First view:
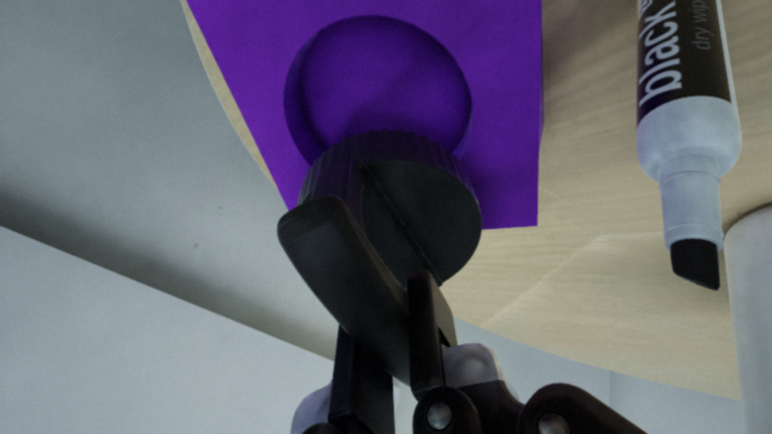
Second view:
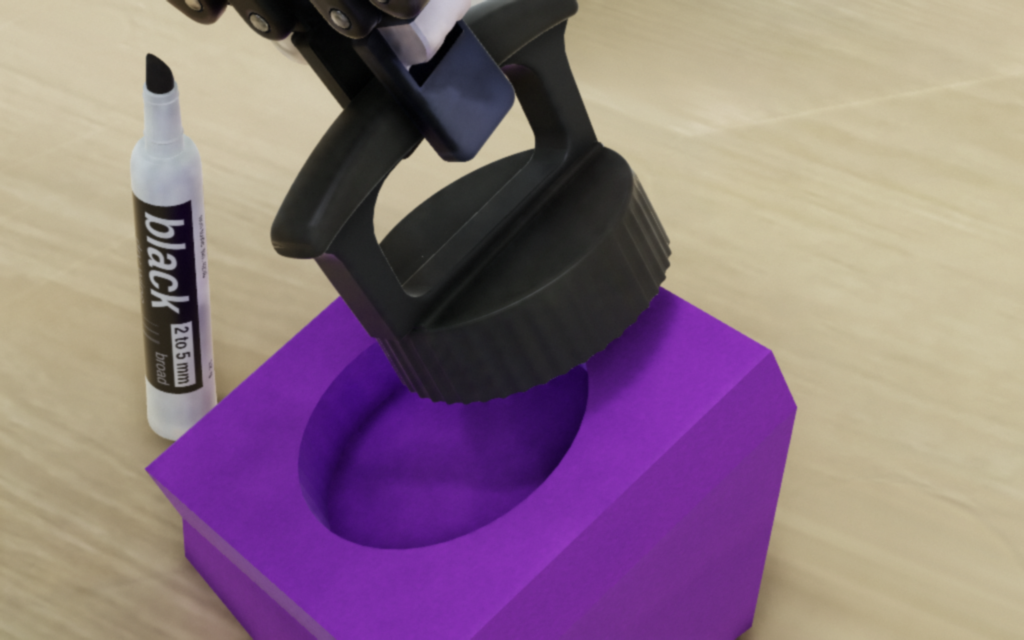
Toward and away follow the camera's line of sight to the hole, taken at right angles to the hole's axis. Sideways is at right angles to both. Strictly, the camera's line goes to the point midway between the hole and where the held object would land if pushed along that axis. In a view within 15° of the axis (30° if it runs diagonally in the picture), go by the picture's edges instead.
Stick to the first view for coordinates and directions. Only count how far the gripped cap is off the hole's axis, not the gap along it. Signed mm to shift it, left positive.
15 mm

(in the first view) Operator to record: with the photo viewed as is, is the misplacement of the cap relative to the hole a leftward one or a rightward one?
Rightward

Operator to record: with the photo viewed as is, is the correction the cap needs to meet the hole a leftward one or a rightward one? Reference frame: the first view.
Leftward

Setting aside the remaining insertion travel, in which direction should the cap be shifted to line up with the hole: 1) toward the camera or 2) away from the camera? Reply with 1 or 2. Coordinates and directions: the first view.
1

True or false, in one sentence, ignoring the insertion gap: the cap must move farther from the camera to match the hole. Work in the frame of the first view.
False, it must not move farther from the camera.

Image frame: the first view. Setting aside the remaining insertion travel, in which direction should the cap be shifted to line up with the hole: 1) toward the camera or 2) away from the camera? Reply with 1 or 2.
1

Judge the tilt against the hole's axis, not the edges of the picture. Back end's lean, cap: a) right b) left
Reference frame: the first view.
a

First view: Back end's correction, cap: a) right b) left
b

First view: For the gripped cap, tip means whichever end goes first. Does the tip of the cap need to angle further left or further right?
Further right
